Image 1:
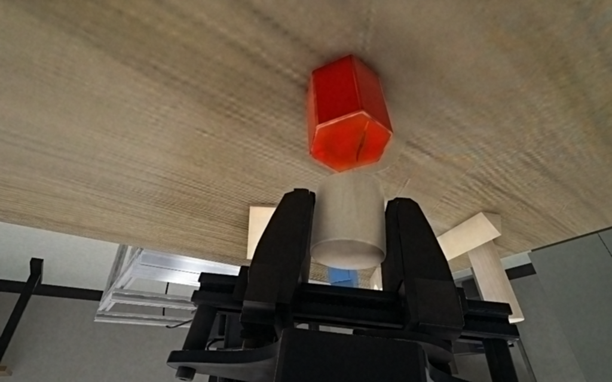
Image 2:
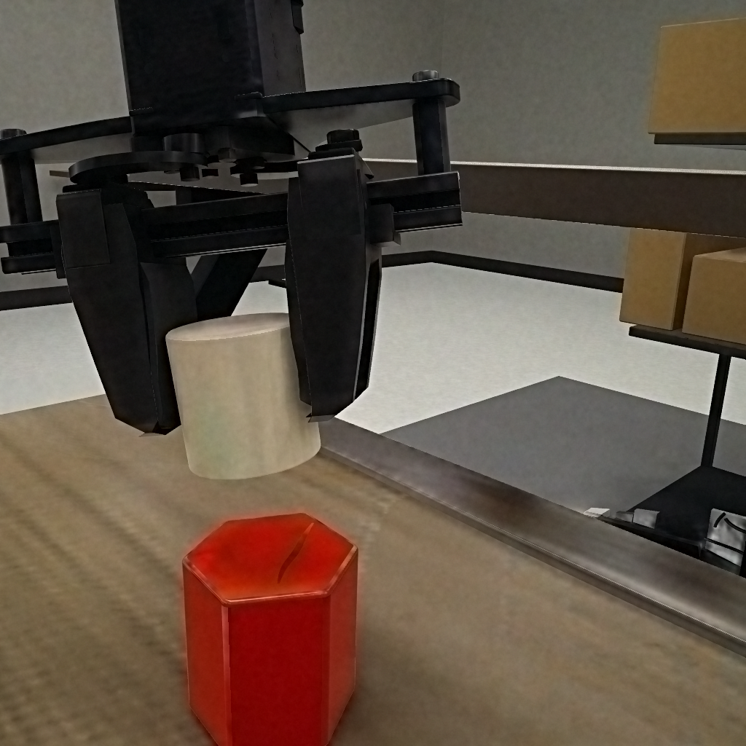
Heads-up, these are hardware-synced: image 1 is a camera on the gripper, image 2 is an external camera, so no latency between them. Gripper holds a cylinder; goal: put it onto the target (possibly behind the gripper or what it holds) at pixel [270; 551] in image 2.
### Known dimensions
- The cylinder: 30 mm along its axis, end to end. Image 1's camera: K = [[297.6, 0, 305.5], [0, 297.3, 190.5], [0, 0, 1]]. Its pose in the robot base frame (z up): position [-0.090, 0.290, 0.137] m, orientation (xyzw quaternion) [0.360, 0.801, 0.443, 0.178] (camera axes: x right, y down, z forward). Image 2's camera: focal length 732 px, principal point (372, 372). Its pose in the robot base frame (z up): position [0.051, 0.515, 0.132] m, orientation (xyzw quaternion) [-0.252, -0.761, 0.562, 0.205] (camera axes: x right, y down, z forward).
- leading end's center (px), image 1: (349, 192)
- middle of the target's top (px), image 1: (349, 145)
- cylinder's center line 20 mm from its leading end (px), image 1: (347, 232)
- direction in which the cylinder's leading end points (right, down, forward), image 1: [0.12, -0.82, 0.56]
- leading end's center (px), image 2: (255, 455)
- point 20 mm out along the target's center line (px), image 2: (269, 473)
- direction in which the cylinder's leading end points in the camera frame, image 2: [0.11, 0.97, 0.23]
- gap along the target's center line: 25.0 mm
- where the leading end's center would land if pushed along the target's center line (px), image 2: (257, 554)
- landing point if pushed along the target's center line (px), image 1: (343, 148)
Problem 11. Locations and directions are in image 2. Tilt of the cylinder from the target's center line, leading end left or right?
right
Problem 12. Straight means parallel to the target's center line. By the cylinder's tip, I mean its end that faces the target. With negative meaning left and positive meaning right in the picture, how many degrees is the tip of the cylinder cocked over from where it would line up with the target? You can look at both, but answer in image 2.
8°
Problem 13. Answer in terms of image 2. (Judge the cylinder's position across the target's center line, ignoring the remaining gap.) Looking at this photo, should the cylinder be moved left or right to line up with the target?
It should be moved right.
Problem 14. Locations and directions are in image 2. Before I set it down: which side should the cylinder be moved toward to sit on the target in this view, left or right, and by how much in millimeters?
Right, 3.0 millimeters
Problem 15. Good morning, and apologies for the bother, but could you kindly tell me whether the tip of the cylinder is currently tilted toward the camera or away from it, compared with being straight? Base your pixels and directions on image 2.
Toward
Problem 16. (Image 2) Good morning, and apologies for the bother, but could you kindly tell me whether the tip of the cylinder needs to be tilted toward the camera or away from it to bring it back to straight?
Away
